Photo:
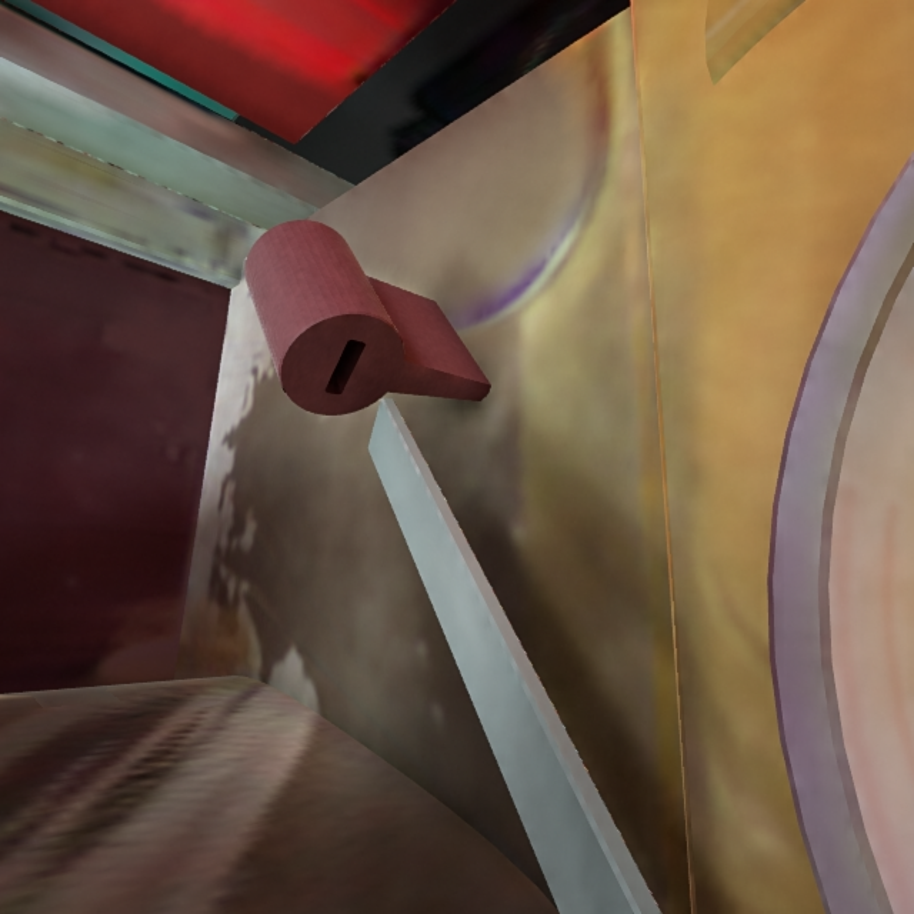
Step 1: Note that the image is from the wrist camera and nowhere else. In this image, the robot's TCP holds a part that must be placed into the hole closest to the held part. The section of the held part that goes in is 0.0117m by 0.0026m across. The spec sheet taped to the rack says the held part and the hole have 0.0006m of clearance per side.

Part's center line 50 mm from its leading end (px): [475, 630]
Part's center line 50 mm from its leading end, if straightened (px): [490, 660]

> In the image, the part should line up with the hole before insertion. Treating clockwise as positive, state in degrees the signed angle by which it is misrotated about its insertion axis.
-8.6°

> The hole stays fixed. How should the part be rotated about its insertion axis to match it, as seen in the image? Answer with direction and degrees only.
clockwise 8.6 degrees
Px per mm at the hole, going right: 5.3
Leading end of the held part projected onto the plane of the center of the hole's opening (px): [363, 388]

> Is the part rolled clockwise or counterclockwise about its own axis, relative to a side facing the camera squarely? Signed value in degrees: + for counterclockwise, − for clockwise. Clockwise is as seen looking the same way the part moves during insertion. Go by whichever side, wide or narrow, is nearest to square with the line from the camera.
-34.0
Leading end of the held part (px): [380, 423]

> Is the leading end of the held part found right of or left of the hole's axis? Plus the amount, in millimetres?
Right, 2 mm

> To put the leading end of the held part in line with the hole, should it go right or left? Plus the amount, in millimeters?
Left, 2 mm

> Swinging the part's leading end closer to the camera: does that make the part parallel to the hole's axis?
Yes

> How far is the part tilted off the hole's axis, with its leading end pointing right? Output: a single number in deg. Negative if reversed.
+0.3
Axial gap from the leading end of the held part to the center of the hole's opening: 11 mm

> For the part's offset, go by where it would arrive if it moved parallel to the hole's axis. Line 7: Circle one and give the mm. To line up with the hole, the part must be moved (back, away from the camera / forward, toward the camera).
Forward, toward the camera, 7 mm

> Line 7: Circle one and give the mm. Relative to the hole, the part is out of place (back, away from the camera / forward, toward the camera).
Back, away from the camera, 7 mm
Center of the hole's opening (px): [344, 368]
